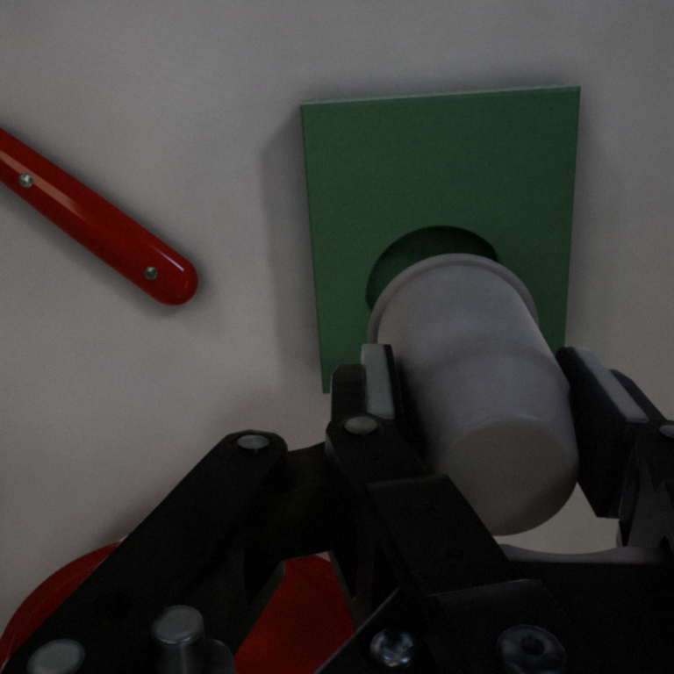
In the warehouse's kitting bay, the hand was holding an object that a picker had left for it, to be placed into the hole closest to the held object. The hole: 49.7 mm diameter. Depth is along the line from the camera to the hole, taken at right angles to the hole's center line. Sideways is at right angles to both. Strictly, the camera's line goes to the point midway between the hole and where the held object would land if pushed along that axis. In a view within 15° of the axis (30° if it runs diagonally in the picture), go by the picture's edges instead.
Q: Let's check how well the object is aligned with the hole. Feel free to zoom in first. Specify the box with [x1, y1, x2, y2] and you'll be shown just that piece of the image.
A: [220, 130, 640, 550]
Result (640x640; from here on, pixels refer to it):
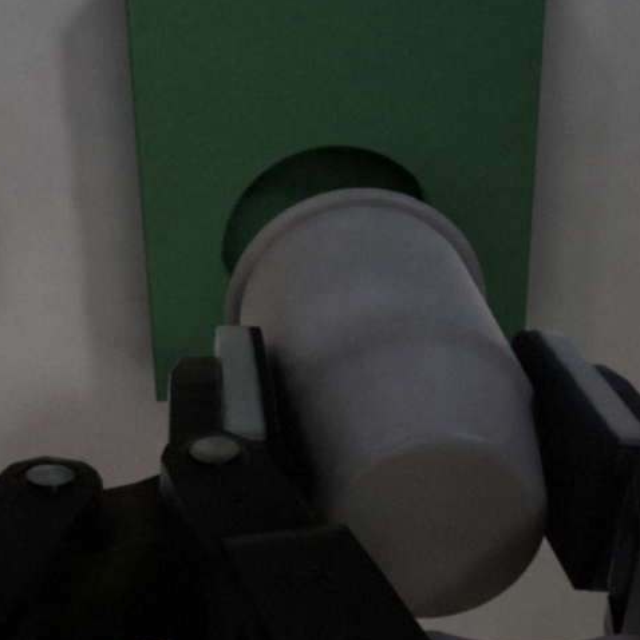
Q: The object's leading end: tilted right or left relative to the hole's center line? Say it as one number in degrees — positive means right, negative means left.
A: 1
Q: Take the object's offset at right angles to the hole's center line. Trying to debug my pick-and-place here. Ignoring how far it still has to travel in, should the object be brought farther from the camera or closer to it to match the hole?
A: Farther
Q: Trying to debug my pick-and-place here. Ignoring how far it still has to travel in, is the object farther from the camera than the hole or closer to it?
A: Closer
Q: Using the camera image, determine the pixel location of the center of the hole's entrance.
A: (331, 253)
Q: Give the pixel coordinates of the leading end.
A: (353, 308)
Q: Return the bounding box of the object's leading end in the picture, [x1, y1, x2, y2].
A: [225, 185, 481, 420]
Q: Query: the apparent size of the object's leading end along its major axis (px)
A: 257
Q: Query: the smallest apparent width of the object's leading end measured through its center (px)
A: 231
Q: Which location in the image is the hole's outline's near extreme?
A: (291, 155)
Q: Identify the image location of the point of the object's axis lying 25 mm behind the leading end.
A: (374, 368)
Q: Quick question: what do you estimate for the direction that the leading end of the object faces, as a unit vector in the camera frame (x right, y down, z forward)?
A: [0.01, -0.39, 0.92]
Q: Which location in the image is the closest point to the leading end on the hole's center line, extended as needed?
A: (367, 341)
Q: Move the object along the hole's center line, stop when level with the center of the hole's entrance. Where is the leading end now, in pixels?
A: (319, 225)
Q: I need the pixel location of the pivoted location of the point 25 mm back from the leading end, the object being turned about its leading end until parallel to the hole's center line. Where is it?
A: (377, 366)
